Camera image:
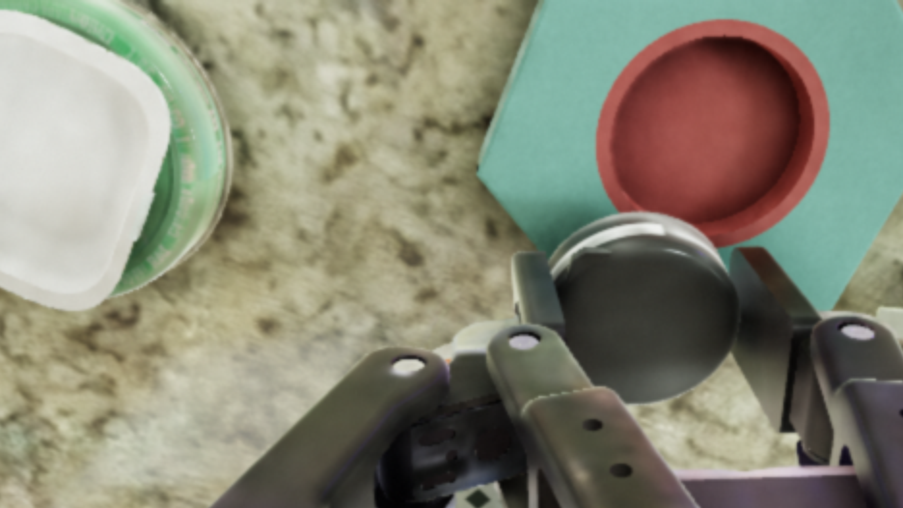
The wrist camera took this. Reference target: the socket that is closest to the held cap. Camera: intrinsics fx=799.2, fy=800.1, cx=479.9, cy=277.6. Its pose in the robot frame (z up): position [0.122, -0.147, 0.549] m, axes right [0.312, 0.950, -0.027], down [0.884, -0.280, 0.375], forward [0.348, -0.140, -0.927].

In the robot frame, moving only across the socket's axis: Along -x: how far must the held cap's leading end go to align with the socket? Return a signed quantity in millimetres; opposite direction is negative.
24.9
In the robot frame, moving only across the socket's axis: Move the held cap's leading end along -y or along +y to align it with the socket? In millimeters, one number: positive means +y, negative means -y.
25.2
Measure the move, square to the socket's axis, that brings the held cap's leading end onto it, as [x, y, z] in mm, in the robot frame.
[-24.9, 25.2, 0.0]
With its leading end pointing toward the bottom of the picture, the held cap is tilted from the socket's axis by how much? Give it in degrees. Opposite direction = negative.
-8.8
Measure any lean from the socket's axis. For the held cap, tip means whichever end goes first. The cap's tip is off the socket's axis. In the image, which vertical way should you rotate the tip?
Down
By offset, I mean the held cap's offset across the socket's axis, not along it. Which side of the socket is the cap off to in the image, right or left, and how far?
Left, 16.2 mm
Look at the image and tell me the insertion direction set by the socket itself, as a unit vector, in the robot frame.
[0.00, 0.00, -1.00]
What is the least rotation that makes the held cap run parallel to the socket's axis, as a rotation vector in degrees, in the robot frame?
[-2, -9, 0]
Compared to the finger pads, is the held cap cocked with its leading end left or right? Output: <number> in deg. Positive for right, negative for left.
1.0
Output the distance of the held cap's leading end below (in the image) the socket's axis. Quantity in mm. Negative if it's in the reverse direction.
31.5
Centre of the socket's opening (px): [711, 140]
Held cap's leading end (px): [630, 294]
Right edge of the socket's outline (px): [813, 141]
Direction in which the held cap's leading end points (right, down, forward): [0.01, -0.51, 0.86]
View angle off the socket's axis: 18.8°
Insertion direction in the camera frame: [0.03, -0.37, 0.93]
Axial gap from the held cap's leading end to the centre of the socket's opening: 9.2 mm
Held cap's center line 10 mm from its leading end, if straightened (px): [637, 313]
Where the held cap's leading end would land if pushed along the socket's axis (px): [624, 278]
